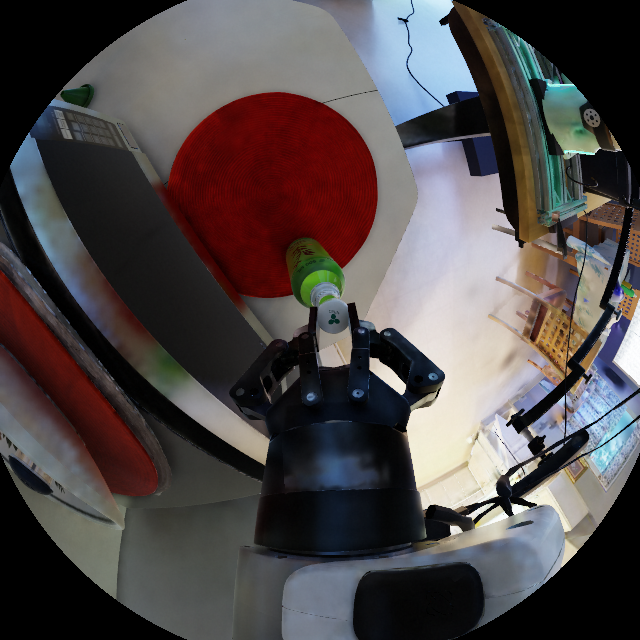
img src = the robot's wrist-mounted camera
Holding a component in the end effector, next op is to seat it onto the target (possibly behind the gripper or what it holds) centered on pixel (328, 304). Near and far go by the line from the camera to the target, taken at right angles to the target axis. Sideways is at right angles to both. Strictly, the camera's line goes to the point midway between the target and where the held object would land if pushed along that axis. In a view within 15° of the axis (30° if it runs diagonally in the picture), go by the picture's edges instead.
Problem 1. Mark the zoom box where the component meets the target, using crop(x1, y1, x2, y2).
crop(270, 250, 370, 350)
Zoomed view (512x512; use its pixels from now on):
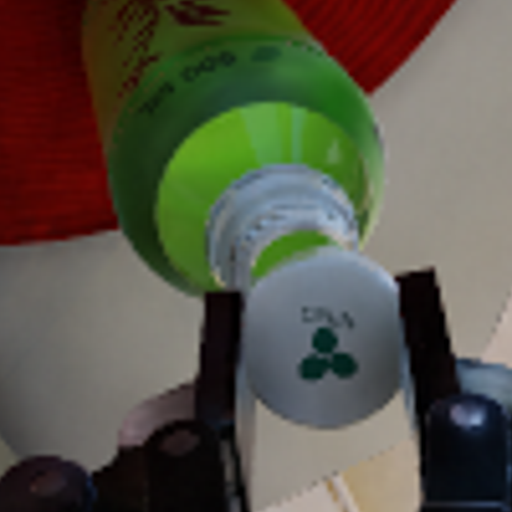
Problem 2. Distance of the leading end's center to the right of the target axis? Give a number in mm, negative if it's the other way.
0.3
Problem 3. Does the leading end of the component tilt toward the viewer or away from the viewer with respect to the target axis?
Away
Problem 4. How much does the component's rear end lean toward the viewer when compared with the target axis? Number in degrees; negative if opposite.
23
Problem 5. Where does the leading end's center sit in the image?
(326, 328)
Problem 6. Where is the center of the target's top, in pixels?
(301, 280)
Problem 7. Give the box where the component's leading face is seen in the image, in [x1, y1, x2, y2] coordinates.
[244, 246, 408, 408]
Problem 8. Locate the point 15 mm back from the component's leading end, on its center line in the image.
(325, 343)
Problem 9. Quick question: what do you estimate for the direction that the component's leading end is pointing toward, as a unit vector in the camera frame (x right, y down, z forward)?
[0.07, -0.19, 0.98]
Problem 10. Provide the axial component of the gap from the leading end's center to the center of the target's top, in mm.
19.4 mm
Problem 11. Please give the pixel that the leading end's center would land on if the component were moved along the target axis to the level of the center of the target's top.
(304, 281)
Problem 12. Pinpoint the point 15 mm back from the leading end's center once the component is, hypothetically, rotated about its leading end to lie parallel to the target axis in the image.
(346, 369)
